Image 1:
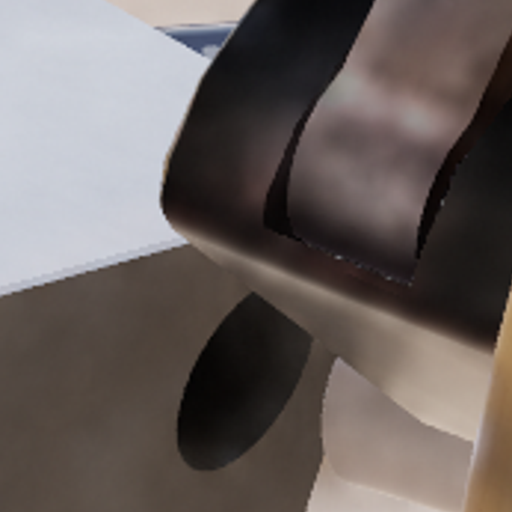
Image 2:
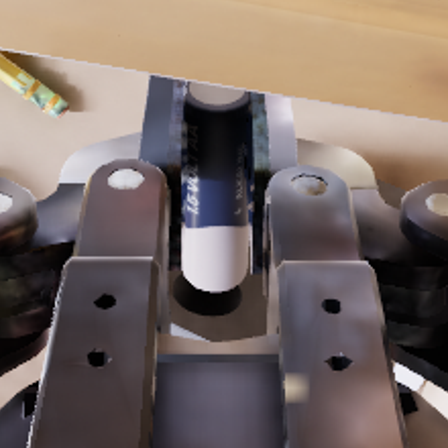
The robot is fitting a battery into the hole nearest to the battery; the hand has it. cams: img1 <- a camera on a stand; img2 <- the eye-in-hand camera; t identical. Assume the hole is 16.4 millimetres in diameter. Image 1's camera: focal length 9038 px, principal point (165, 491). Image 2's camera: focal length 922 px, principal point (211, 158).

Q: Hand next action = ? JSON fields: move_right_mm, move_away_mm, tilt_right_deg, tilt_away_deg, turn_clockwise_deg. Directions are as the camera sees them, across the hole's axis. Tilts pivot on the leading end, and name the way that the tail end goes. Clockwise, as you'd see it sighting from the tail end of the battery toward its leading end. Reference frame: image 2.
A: {"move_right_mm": -0.9, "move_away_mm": 6.1, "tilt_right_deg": 7, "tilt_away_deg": 10, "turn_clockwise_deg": 0}
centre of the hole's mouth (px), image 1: (246, 374)
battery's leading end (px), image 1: (356, 386)
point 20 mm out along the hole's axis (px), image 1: (450, 495)
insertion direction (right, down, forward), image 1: [-0.76, -0.45, 0.46]
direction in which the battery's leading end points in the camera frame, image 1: [-0.83, -0.26, 0.50]
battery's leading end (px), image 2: (214, 271)
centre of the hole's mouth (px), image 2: (206, 292)
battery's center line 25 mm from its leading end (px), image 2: (216, 188)
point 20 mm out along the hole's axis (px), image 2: (219, 222)
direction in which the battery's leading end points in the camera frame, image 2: [-0.01, 0.75, 0.66]
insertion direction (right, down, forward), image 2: [-0.14, 0.83, 0.53]
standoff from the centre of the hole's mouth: 11.2 mm
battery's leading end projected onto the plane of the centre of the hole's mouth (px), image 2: (207, 310)
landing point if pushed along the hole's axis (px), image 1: (242, 319)
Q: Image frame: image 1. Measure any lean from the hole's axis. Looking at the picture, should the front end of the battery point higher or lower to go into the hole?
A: higher
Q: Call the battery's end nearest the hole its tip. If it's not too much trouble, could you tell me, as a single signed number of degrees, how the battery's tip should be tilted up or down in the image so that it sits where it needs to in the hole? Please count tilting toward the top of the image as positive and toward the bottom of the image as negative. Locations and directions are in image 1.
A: +11.6°
